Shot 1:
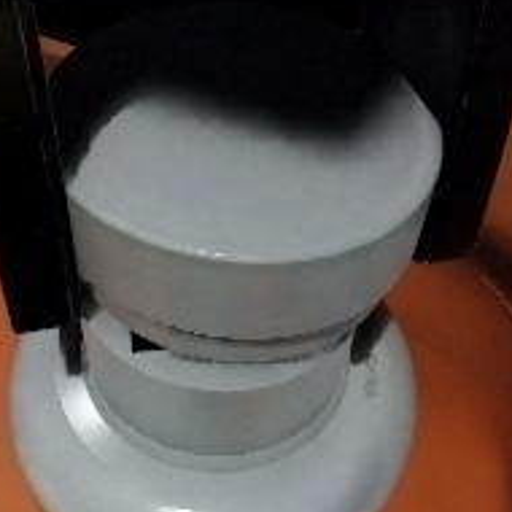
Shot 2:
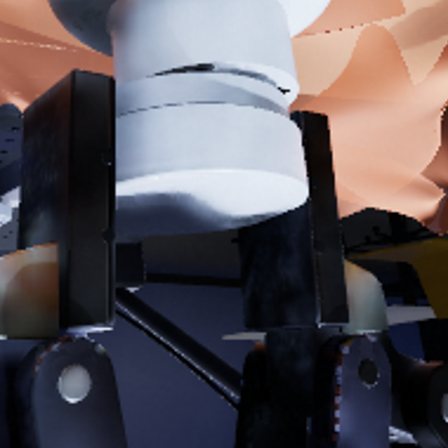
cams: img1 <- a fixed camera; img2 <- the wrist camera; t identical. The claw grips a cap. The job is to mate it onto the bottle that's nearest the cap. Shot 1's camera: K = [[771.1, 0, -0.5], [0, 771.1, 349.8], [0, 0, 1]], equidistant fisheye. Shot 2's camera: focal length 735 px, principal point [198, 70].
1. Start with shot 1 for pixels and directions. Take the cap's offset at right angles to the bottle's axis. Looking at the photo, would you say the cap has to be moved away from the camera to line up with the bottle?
No
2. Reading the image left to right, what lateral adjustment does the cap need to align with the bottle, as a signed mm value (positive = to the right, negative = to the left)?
-1.3 mm
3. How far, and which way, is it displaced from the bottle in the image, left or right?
1.3 mm right
